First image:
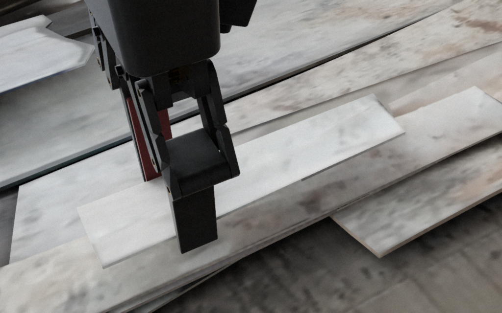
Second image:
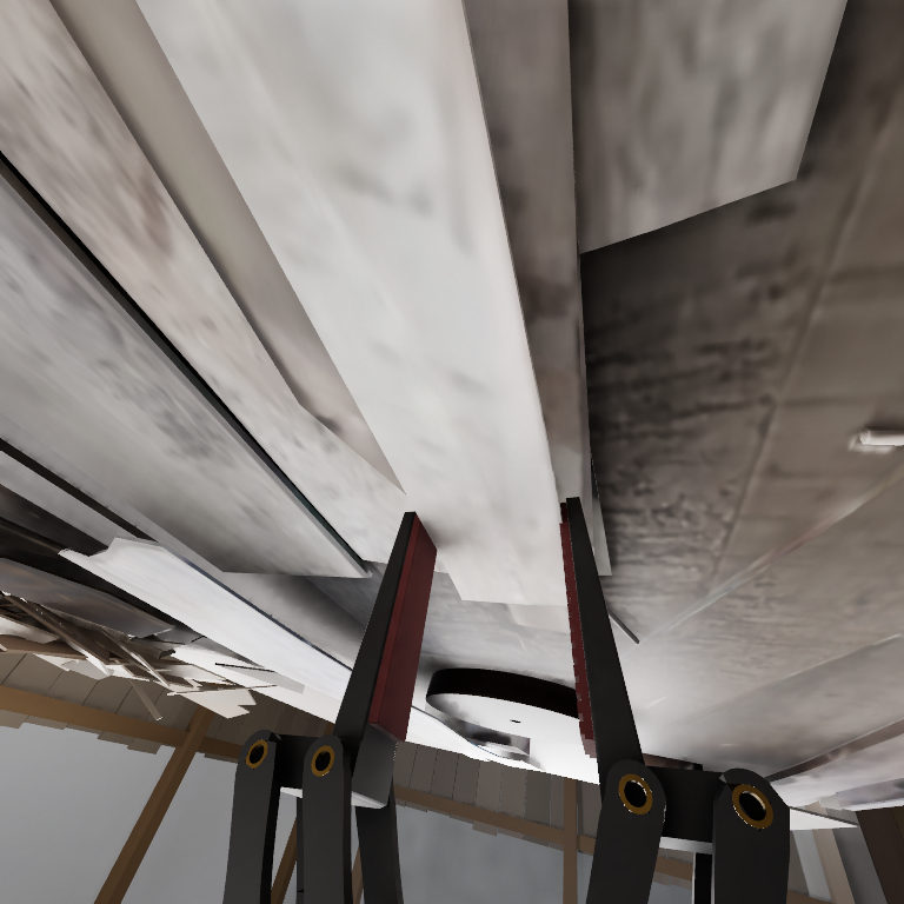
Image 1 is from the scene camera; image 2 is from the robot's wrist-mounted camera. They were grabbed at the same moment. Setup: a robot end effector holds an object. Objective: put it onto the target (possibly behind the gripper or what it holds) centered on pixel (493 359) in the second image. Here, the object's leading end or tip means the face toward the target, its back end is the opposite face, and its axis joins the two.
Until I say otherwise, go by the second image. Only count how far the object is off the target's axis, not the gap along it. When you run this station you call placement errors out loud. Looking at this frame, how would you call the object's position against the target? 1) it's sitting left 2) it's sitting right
1
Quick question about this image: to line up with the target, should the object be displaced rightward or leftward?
It should be displaced rightward.
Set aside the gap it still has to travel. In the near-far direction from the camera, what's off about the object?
It's too far from the camera.
